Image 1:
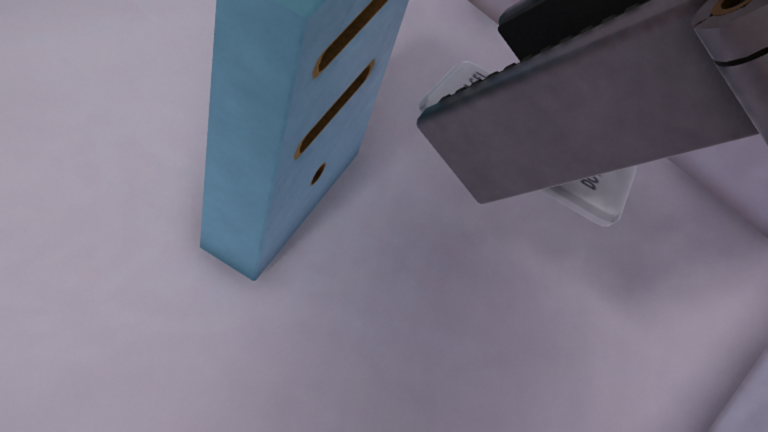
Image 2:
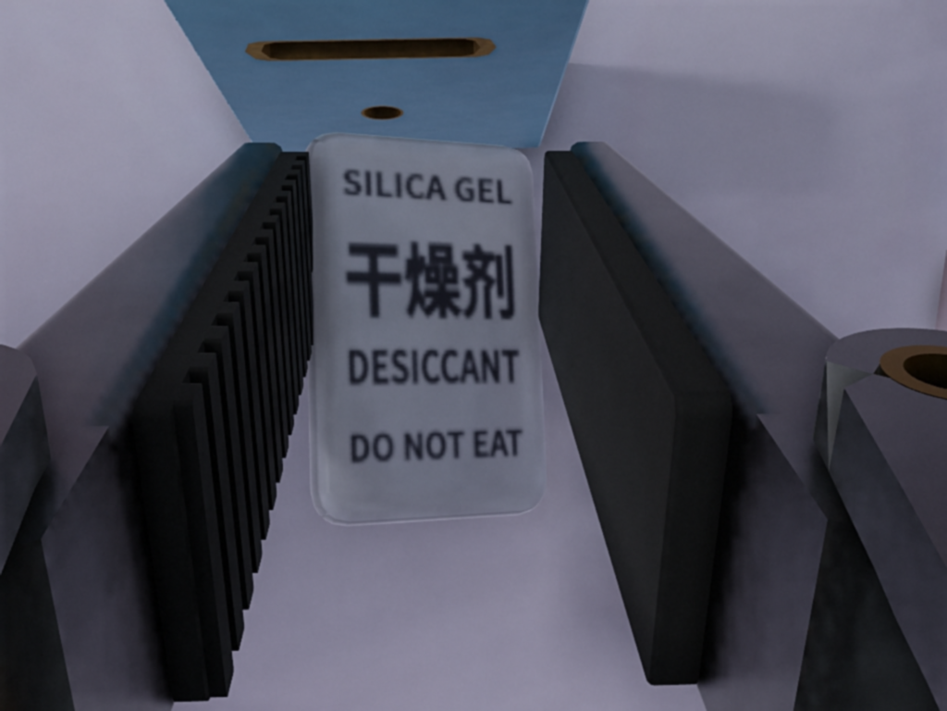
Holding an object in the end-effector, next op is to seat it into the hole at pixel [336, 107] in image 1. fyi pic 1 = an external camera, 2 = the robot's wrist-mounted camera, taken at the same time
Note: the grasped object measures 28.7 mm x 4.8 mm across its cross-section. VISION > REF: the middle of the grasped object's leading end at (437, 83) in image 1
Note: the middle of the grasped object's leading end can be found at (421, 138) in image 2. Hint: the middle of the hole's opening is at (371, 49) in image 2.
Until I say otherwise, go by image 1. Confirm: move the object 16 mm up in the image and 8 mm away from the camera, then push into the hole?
No. That move goes the wrong way. Roll the object 19 degrees counterclockwise, as seen from its back end. Shift the object 16 mm down in the image and 8 mm away from the camera. Then guide it straight in.

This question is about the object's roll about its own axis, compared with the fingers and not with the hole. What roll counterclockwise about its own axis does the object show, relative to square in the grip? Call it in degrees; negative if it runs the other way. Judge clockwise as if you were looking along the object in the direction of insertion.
-18
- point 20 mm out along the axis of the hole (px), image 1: (412, 154)
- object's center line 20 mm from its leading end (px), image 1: (520, 131)
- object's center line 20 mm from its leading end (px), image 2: (427, 304)
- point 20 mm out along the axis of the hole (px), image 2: (374, 192)
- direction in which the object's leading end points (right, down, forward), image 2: [-0.04, -0.99, 0.10]
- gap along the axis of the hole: 18 mm
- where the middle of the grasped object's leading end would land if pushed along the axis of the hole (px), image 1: (366, 40)
